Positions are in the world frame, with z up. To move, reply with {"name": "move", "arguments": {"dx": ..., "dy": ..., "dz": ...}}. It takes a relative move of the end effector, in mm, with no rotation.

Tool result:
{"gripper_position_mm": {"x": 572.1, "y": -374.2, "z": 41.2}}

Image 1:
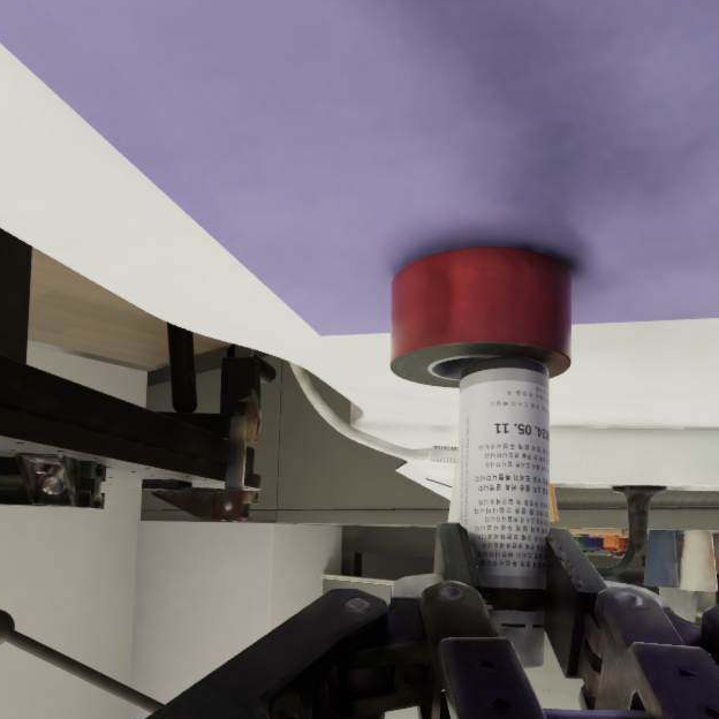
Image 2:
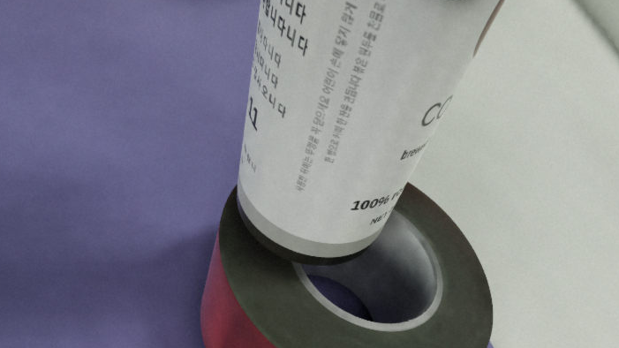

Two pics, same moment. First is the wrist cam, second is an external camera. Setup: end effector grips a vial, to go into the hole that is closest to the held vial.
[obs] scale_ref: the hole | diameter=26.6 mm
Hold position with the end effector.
{"name": "move", "arguments": {"dx": 0.0, "dy": 0.0, "dz": 0.0}}
